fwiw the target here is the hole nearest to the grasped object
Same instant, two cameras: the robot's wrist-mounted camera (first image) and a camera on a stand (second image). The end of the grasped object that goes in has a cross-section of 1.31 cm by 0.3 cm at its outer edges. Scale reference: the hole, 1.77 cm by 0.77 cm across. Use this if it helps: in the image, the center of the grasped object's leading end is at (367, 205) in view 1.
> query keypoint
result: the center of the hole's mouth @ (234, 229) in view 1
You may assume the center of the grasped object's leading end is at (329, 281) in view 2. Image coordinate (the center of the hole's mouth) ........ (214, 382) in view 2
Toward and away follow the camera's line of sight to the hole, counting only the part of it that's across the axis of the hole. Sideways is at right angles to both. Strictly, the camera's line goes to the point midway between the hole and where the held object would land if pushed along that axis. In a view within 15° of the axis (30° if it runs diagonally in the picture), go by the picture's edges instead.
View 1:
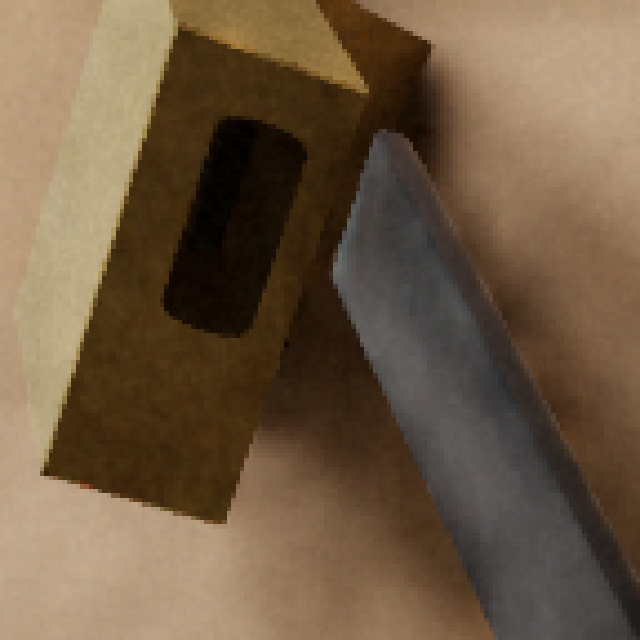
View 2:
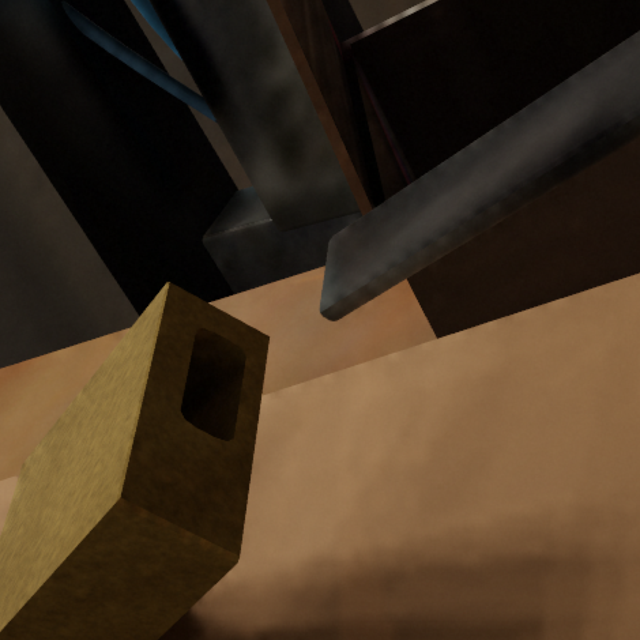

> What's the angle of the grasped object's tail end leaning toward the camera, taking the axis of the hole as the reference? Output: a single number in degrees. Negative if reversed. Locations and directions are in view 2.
5.8

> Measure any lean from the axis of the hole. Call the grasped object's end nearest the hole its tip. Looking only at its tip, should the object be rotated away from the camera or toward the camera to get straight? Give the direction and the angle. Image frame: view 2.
Toward the camera, 5.8°

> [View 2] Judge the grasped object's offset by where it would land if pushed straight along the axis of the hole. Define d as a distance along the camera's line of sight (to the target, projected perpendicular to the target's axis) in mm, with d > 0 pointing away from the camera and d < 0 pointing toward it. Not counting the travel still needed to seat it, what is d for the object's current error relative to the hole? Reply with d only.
10.4

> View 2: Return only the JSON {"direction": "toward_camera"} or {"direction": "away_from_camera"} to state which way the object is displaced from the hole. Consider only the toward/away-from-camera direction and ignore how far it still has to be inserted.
{"direction": "away_from_camera"}

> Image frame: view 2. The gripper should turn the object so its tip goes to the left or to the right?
So the tip goes to the right.

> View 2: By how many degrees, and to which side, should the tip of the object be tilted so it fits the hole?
11.9° to the right

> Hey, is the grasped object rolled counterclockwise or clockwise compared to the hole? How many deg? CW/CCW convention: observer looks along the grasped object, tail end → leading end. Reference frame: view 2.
counterclockwise, 4.4°
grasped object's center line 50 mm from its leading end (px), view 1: (551, 580)
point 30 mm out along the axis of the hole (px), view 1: (280, 348)
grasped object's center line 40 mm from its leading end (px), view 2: (582, 118)
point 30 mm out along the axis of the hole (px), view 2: (351, 228)
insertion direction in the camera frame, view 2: [-0.51, 0.61, 0.60]
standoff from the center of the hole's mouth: 16.1 mm
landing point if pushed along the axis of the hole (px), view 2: (260, 357)
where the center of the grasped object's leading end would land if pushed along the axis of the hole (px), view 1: (337, 148)

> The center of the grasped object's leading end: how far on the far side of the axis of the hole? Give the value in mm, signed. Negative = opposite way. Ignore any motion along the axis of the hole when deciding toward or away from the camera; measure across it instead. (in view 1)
-2.5

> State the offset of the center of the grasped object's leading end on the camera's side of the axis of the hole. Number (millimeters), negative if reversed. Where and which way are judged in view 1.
2.5
